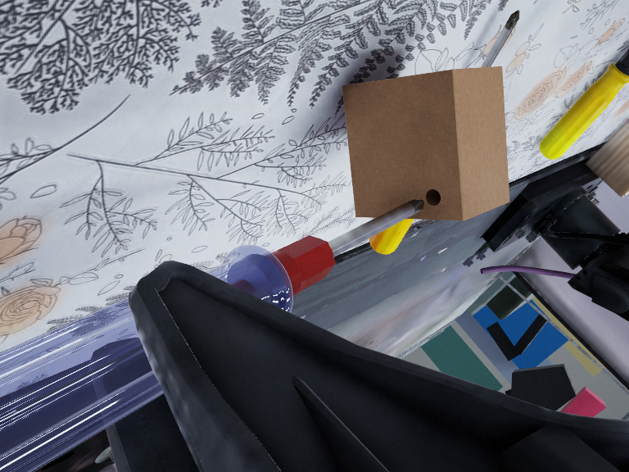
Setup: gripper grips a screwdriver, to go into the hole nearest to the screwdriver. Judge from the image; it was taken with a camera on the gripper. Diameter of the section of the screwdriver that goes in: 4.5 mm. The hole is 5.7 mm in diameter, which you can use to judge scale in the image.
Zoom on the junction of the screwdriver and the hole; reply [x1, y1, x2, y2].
[350, 150, 450, 250]
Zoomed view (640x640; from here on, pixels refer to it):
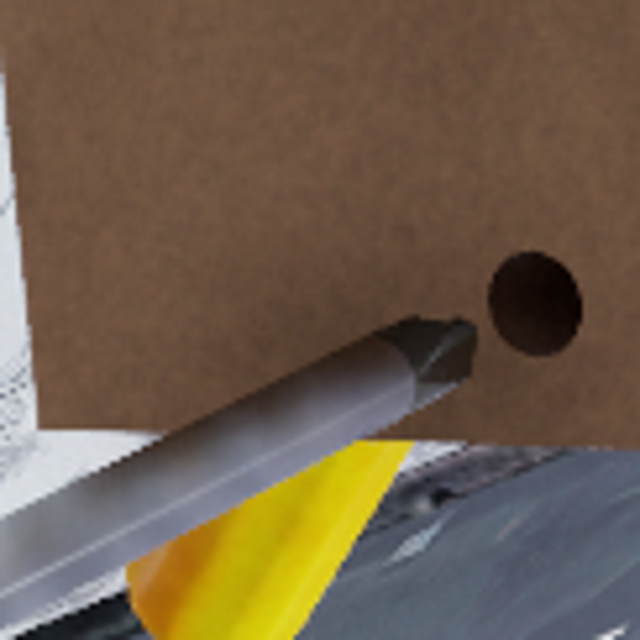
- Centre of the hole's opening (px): [534, 304]
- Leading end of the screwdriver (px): [469, 332]
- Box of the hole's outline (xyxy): [488, 250, 582, 357]
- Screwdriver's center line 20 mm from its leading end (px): [272, 433]
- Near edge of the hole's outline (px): [579, 289]
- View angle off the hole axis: 33 degrees
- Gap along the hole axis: 4 mm
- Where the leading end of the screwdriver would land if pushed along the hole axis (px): [508, 319]
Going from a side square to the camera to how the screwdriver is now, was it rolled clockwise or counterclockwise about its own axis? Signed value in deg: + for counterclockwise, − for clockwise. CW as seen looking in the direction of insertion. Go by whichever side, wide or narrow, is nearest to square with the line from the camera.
-24
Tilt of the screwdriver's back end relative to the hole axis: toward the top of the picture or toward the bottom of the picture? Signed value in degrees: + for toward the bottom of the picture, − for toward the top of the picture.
5
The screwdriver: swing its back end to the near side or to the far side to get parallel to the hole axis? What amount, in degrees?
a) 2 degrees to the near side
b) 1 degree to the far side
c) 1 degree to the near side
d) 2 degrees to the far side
d
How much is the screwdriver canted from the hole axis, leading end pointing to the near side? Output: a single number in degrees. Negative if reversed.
-2
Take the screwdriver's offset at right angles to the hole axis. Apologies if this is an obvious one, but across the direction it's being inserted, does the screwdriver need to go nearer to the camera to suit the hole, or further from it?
nearer
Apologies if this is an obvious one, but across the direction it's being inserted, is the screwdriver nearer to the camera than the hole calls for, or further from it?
further
